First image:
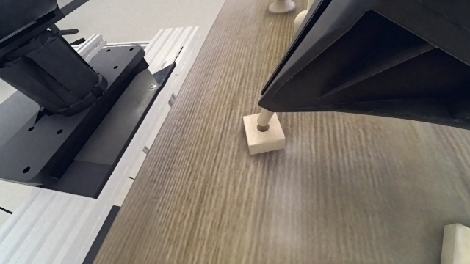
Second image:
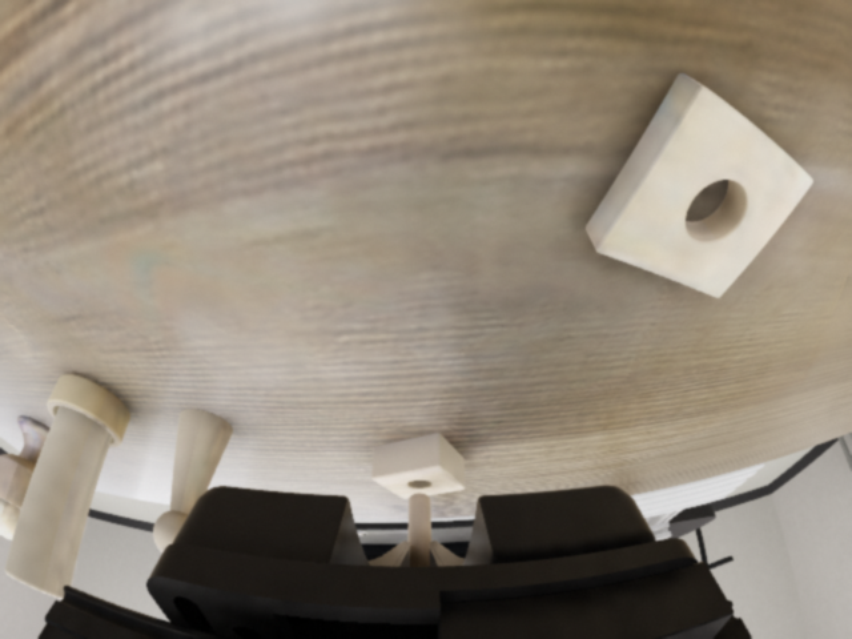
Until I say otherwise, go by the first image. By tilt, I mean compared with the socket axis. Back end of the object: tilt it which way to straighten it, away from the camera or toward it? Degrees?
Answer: Away from the camera, 5°
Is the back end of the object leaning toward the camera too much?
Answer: Yes
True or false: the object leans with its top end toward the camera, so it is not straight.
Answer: True
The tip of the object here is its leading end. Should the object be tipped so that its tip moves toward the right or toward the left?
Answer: Its tip should move toward the right.
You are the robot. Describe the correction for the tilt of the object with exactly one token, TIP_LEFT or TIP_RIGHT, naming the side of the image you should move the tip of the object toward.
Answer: TIP_RIGHT
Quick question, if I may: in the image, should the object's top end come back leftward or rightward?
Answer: It should come back 19° leftward.
